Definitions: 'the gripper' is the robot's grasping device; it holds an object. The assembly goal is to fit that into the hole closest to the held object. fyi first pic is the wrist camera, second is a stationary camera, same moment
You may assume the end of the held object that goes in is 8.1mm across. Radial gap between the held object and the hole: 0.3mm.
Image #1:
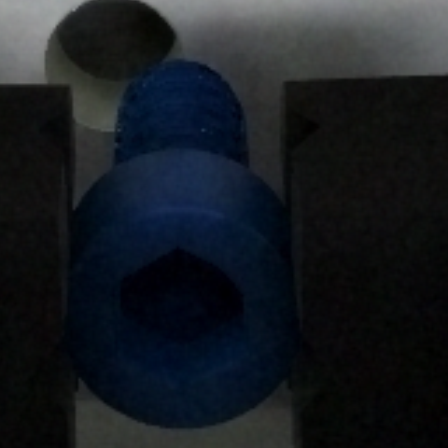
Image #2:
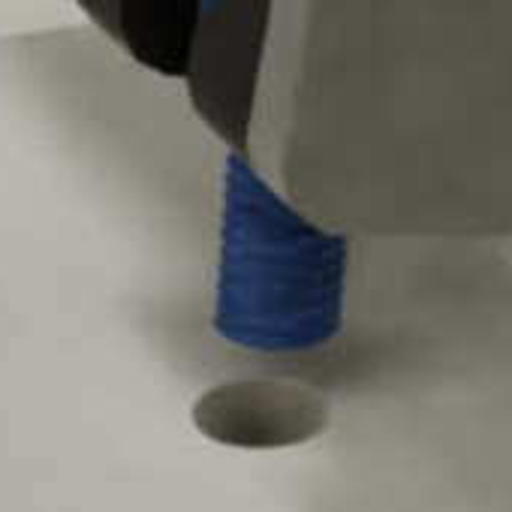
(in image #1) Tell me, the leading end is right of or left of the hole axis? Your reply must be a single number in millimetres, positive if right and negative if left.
4.4
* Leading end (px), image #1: (181, 120)

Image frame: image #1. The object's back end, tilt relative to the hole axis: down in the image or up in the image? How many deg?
6° down

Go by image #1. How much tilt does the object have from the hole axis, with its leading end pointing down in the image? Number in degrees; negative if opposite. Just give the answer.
-6
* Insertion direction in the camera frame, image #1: [0.04, -0.12, 0.99]
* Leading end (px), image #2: (276, 323)
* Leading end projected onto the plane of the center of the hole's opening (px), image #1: (180, 106)
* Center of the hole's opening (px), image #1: (114, 64)

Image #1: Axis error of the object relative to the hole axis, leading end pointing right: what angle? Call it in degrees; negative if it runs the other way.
1
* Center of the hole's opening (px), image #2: (263, 410)
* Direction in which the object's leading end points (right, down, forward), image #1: [0.06, -0.23, 0.97]
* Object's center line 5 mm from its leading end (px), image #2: (282, 253)
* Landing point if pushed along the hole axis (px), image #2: (278, 372)

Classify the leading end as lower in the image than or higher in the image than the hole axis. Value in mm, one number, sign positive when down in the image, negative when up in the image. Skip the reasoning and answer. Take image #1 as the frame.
2.8

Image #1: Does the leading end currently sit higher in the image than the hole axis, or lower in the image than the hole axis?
Lower
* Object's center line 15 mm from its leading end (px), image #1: (181, 217)
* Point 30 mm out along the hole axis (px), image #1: (105, 201)
